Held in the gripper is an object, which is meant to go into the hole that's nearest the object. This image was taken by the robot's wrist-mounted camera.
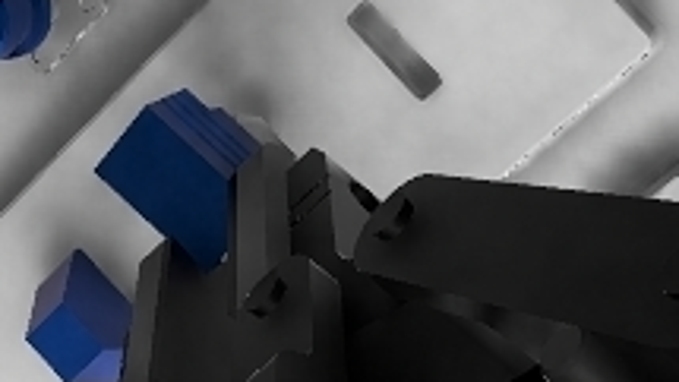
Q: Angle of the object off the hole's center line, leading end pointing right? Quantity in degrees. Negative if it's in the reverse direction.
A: 0
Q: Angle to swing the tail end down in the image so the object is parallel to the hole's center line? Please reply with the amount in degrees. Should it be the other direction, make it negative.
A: 1
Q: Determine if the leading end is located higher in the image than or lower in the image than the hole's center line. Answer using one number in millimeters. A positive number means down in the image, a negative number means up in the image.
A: -3.2
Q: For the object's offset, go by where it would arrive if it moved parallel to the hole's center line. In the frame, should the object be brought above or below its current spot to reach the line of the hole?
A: Below
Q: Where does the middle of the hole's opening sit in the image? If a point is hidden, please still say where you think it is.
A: (262, 165)
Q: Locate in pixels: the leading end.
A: (235, 155)
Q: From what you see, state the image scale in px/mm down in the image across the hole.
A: 6.4
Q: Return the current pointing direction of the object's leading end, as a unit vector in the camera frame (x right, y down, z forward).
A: [0.36, -0.22, 0.91]
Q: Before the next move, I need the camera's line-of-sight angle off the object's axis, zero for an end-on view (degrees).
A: 21
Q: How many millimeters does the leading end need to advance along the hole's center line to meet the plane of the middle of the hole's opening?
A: 8.3 mm
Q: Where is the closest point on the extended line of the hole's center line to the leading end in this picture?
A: (246, 177)
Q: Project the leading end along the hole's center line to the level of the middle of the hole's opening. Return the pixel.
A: (251, 144)
